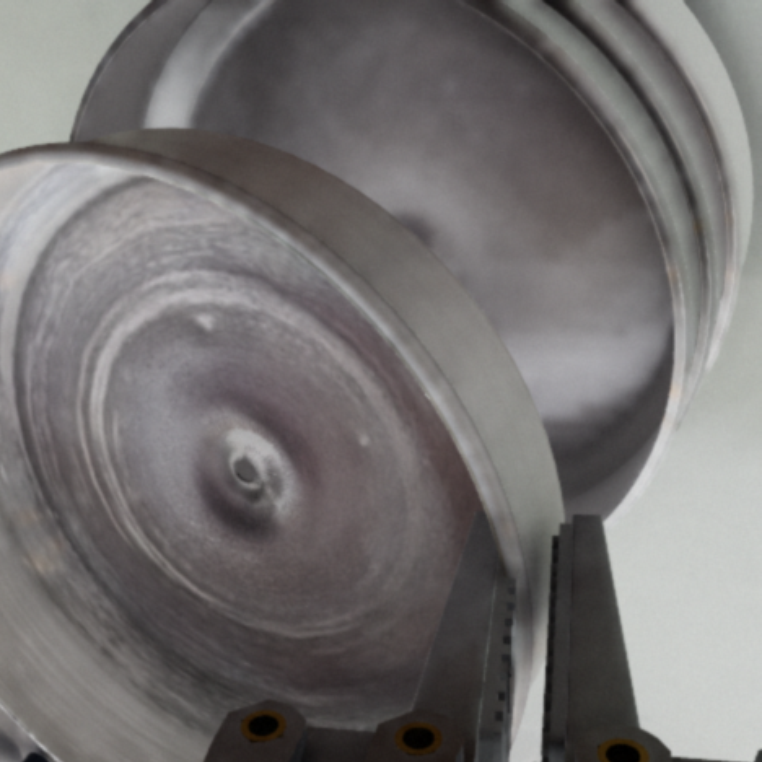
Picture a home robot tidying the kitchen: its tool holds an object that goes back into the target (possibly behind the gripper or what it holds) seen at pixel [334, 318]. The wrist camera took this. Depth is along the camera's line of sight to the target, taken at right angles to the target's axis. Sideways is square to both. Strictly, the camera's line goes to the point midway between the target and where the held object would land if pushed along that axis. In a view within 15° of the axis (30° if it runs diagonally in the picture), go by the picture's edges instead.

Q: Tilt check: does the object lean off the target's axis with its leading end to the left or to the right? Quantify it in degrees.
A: right, 5°

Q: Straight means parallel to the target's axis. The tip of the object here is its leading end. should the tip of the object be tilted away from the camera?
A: no

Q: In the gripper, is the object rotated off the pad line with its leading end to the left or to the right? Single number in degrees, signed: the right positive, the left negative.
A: 18

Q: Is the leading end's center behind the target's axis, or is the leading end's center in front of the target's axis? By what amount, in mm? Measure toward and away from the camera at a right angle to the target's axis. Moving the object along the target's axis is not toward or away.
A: behind, 16.2 mm

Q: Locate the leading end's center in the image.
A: (249, 467)

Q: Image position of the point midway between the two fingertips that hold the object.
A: (536, 580)

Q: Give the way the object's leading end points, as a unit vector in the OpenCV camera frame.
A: [0.54, -0.46, 0.70]

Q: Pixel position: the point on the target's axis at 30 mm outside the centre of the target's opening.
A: (269, 381)

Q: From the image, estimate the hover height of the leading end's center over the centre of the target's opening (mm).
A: 36.5 mm

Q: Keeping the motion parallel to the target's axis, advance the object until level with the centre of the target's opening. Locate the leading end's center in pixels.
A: (327, 386)

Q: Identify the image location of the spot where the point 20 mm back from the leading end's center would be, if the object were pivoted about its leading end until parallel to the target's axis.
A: (200, 517)

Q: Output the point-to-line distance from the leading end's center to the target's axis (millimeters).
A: 19.0 mm
